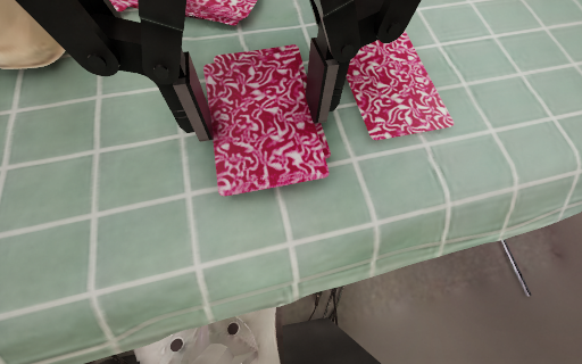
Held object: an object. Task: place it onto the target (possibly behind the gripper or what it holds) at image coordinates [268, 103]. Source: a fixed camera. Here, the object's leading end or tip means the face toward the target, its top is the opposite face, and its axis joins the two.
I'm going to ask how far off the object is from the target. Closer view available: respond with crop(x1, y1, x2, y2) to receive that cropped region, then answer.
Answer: crop(140, 0, 420, 280)
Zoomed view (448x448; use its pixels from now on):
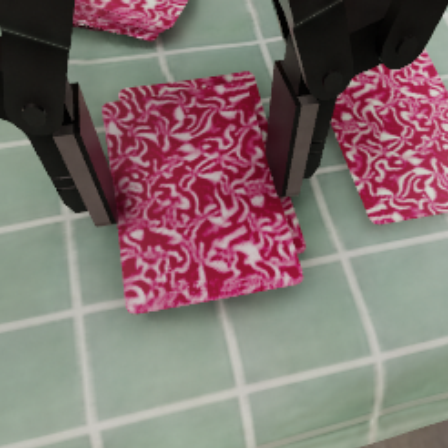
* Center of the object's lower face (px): (195, 189)
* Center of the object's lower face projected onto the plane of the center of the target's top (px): (196, 199)
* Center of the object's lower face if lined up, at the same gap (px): (205, 155)
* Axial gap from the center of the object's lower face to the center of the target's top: 6.0 mm

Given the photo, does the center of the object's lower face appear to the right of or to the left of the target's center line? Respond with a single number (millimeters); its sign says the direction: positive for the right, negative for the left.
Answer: -4.6
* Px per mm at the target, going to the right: 2.6

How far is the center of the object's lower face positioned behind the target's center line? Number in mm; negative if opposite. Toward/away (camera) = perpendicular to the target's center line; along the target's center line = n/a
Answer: -14.4

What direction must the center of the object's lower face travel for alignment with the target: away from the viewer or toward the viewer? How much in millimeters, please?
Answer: 14.4 mm away
